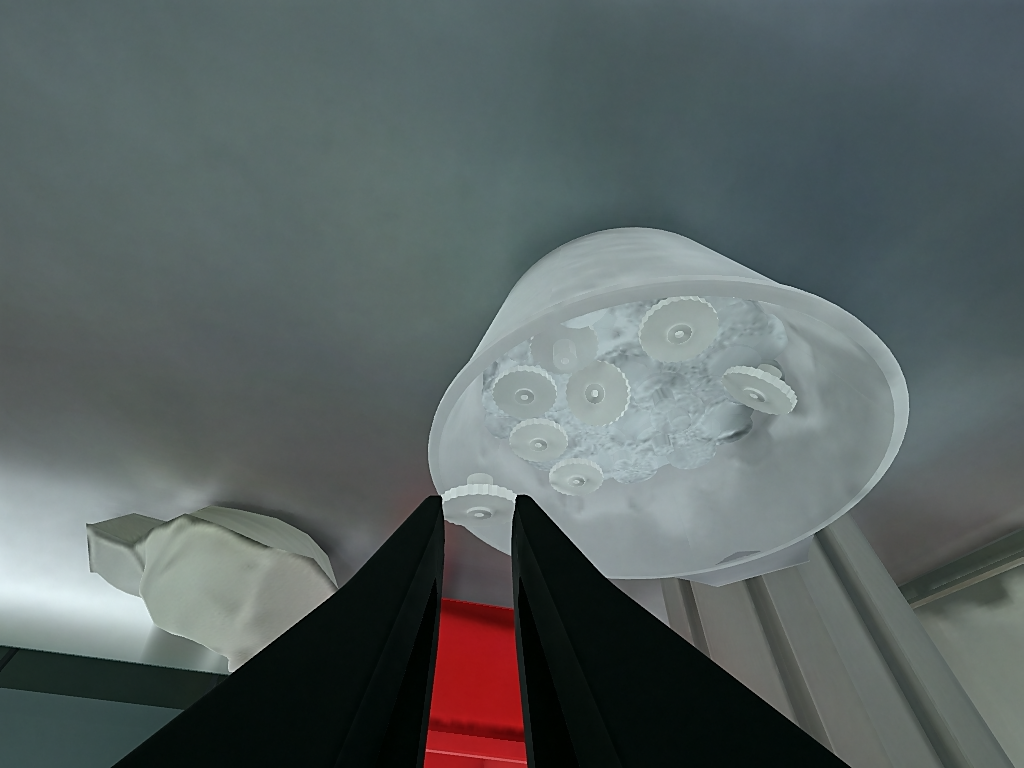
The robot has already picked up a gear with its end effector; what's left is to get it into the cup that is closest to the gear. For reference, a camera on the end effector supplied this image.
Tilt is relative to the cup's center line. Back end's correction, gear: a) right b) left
b

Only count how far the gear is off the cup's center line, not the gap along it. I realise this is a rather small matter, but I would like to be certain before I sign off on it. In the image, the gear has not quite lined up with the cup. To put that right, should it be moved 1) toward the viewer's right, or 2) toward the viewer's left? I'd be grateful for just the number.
1

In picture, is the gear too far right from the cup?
No

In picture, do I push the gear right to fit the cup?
Yes

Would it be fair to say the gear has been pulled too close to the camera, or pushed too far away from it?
pulled

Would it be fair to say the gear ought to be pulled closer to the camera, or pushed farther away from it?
pushed

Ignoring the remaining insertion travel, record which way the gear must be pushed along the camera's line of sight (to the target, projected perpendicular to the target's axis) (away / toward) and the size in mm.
Away, 7.1 mm

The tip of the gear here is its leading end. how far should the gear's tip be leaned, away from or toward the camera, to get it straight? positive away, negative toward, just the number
+10°

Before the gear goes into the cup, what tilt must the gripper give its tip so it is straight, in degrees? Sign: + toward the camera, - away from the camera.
-10°

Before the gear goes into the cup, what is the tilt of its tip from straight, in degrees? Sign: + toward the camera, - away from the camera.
+10°
